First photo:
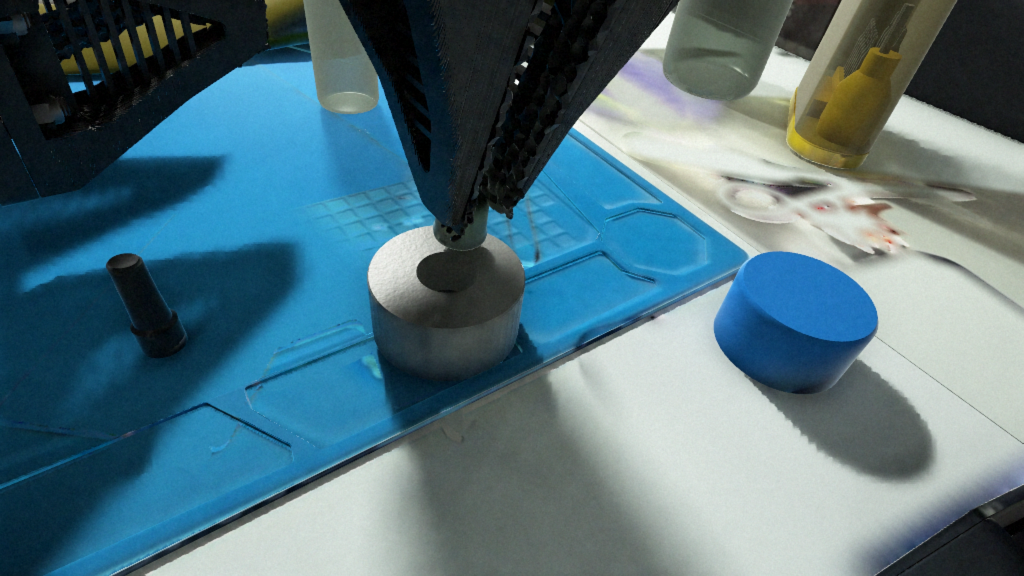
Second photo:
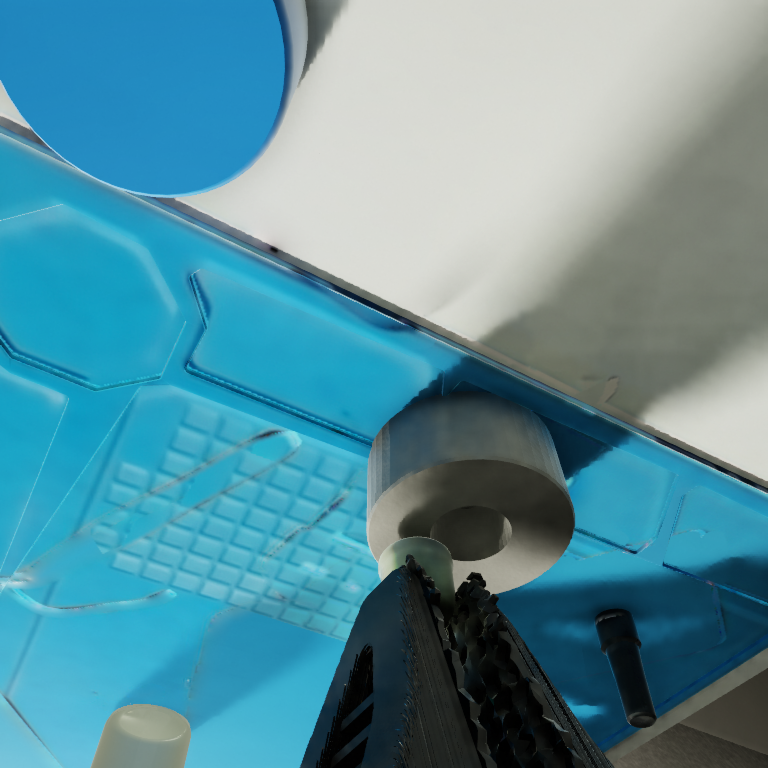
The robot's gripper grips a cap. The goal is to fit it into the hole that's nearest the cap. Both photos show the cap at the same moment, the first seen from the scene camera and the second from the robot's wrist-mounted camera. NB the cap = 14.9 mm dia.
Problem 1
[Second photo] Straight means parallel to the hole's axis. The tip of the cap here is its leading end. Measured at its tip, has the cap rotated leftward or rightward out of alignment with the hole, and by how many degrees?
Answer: Leftward, 3°
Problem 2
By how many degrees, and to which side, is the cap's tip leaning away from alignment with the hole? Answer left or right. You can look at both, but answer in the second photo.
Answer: 3 degrees, left
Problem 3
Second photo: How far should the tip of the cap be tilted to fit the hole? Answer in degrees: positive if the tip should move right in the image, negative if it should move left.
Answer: +3°
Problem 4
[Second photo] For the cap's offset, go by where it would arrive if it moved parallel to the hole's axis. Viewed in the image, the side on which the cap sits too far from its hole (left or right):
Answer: Left
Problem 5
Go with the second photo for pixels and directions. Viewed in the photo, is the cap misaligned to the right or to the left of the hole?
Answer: Left
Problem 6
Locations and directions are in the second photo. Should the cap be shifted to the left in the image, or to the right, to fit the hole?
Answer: It should be shifted to the right.
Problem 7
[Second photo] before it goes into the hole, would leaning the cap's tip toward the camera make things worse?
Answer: no
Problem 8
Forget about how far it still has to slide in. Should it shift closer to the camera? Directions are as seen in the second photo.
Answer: Yes
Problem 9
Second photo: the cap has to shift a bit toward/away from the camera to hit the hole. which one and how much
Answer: toward, 2 mm
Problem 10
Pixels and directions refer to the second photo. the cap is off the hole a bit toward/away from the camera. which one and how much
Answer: away, 2 mm
